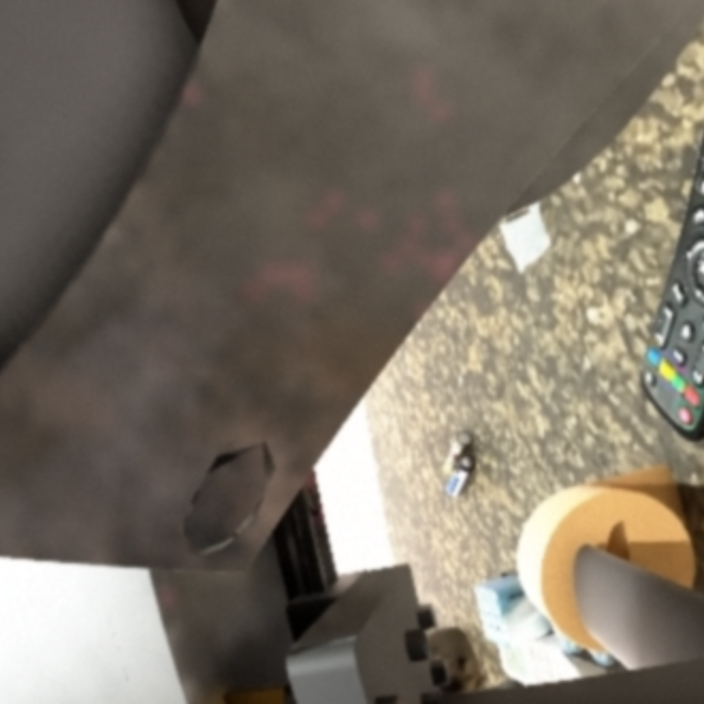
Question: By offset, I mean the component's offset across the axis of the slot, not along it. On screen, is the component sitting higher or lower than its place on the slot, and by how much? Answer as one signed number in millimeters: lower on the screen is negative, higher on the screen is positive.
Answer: -7 mm
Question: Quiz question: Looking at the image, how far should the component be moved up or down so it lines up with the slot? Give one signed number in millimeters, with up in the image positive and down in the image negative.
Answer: +7 mm
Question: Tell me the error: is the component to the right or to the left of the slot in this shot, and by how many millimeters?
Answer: To the left, 15 millimeters
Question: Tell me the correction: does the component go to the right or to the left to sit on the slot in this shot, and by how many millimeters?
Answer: To the right, 15 millimeters
